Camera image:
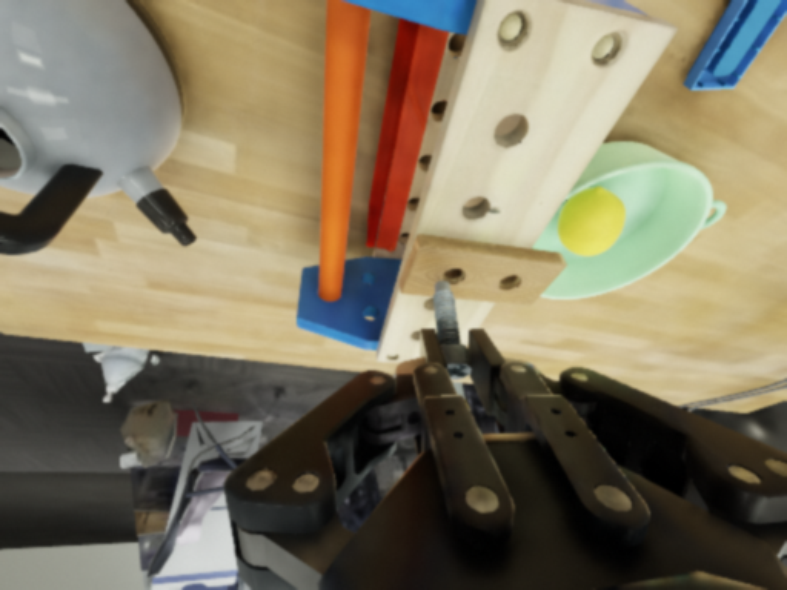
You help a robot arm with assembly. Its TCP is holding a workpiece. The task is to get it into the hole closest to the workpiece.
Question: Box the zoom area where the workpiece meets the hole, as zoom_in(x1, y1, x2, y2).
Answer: zoom_in(370, 230, 530, 390)
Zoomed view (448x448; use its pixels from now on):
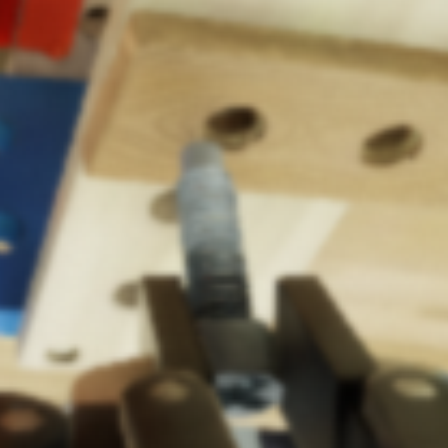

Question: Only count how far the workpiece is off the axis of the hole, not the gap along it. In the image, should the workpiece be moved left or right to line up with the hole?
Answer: Right

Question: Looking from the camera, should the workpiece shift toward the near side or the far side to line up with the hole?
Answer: Far side
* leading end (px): [200, 152]
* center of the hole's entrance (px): [233, 129]
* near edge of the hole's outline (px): [229, 109]
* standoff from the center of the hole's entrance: 7.6 mm
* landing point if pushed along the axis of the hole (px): [194, 123]
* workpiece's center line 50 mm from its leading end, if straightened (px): [248, 384]
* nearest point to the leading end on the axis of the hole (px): [240, 158]
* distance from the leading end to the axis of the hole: 8.7 mm
